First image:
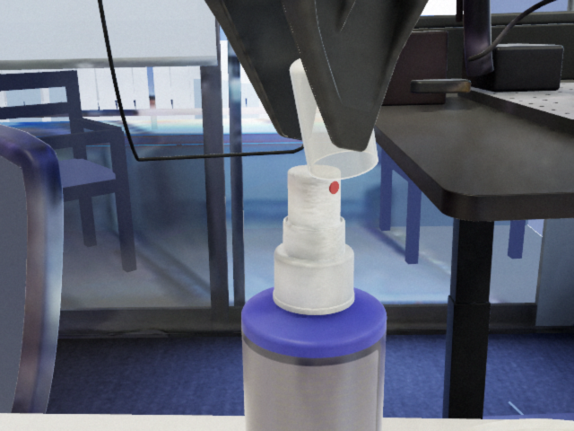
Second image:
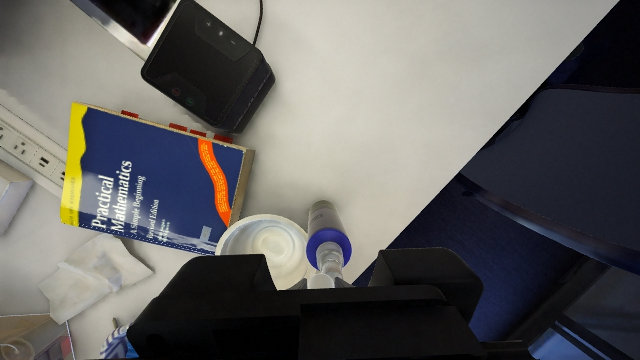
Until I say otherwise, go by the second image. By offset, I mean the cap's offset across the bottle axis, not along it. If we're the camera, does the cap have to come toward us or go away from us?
toward us

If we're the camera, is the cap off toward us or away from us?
away from us

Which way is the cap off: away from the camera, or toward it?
away

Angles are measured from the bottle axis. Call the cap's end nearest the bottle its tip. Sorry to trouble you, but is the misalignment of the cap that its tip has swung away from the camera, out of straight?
Yes

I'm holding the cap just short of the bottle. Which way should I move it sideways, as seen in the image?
Right.

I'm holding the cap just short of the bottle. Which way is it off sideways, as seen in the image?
Left.

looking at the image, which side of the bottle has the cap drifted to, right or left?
left
